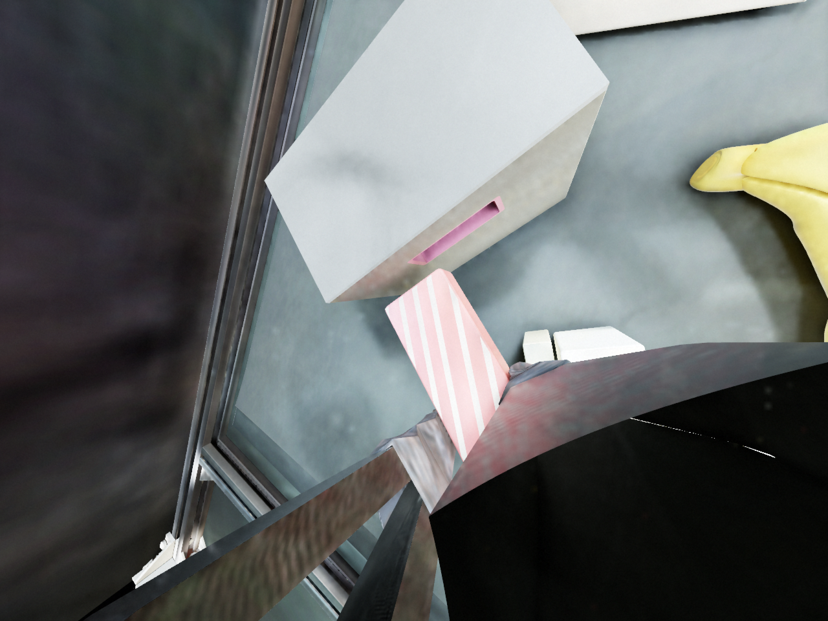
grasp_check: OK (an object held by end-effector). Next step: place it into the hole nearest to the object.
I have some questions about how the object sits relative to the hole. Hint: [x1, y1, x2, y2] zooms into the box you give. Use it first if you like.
[180, 140, 560, 520]
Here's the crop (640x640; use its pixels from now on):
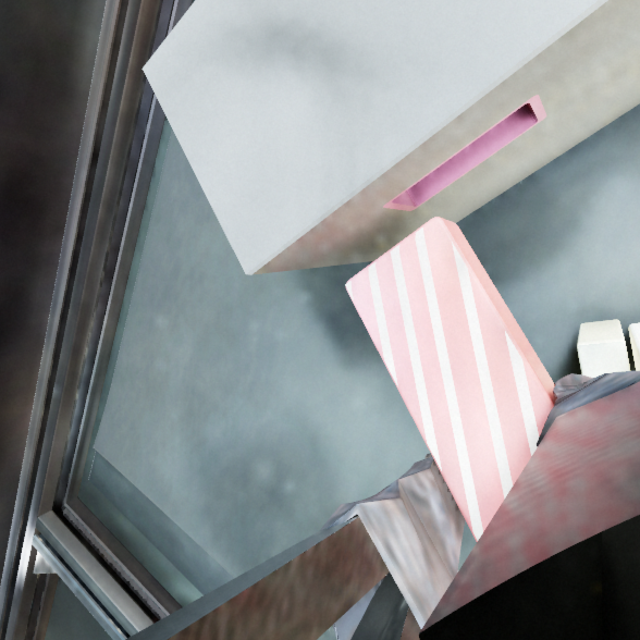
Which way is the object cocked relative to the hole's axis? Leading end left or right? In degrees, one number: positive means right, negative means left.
-1.1
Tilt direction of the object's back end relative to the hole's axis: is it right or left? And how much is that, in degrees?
1.1 degrees right
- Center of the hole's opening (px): x=464, y=161
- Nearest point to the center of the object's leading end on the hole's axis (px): x=484, y=195
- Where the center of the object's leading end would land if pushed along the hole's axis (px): x=380, y=220
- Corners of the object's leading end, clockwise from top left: x=341, y=283, x=437, y=212, x=454, y=219, x=365, y=283
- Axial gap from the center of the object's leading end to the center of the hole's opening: 7.6 mm
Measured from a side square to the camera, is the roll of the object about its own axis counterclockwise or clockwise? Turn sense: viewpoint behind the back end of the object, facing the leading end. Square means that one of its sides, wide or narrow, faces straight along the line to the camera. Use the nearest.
Counterclockwise
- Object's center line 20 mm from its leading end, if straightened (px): x=445, y=338
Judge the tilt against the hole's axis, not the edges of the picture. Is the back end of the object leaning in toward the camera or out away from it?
toward
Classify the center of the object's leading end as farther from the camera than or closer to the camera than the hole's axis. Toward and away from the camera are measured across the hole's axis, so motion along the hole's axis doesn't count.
Farther
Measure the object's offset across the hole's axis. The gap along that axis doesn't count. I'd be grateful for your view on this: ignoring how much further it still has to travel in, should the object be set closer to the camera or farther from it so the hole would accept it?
closer
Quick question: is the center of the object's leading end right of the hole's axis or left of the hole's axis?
Left
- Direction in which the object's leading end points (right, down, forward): [-0.47, -0.85, 0.23]
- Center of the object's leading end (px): x=397, y=251
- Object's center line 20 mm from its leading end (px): x=446, y=337
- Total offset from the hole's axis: 20.4 mm
